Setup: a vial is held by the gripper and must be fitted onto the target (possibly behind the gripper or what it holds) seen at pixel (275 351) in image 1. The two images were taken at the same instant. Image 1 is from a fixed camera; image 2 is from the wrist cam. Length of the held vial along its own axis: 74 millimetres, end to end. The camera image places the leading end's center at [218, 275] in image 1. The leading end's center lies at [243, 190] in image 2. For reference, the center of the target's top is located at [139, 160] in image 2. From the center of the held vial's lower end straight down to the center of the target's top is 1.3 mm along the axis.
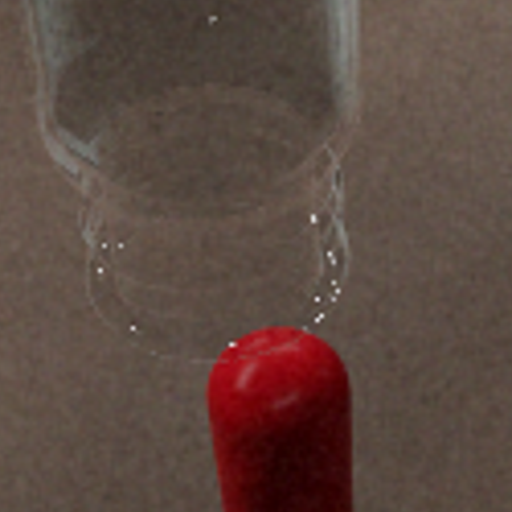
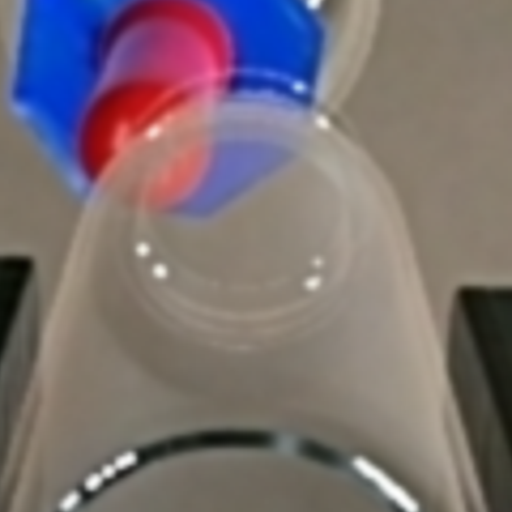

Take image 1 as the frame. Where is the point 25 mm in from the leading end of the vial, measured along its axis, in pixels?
[194, 39]
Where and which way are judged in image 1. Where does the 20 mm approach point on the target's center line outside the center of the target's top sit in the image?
[260, 168]
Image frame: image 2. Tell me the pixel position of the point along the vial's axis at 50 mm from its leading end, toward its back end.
[240, 436]
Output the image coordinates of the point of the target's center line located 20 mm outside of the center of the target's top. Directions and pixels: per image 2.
[121, 230]
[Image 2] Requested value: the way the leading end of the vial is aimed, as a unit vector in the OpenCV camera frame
[-0.06, -0.16, 0.99]
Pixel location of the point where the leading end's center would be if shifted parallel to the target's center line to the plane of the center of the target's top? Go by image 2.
[244, 186]
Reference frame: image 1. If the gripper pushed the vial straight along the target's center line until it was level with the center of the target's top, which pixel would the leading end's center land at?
[219, 286]
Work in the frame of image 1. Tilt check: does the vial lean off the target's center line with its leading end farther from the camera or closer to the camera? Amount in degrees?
Closer, 0.3°
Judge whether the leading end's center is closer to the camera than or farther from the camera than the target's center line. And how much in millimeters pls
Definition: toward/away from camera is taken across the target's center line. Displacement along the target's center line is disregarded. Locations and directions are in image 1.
Farther, 8.9 mm
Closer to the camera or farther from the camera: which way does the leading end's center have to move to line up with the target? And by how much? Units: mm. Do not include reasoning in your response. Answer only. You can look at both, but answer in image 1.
Closer, 8.9 mm
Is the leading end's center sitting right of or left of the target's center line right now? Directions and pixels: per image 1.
Left
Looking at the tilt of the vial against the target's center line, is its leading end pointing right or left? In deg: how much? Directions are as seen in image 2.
Left, 0.1°
